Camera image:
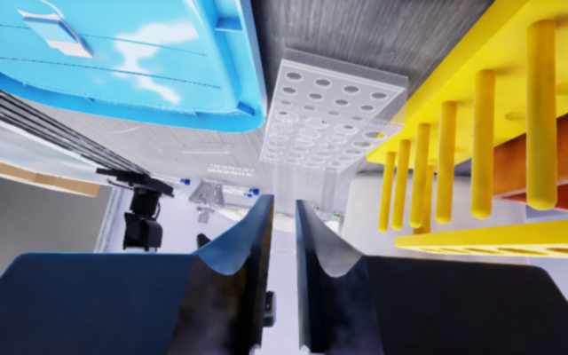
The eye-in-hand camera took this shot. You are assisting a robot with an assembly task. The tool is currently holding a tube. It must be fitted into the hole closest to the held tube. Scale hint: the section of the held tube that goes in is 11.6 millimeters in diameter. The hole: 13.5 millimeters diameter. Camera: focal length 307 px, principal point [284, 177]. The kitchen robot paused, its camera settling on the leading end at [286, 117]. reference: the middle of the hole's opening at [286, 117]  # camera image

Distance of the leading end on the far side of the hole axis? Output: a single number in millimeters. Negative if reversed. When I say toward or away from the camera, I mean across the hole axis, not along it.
-6.0
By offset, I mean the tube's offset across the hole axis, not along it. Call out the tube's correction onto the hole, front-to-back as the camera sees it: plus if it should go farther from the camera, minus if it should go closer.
+6.0 mm
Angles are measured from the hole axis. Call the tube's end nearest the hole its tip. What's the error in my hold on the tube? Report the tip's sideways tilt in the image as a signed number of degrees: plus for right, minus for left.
-7°
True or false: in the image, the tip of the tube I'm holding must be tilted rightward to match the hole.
True
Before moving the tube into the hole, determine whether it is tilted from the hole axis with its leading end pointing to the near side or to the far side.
Far side
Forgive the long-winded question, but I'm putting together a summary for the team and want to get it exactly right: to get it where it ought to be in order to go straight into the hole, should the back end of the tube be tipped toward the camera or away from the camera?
Away
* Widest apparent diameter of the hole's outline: 23 px
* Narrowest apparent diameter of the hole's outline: 9 px
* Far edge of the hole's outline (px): [285, 121]
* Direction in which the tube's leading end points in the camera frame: [0.02, -0.88, 0.47]
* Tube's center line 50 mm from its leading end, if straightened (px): [271, 202]
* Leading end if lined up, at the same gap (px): [285, 121]
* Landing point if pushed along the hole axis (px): [287, 113]
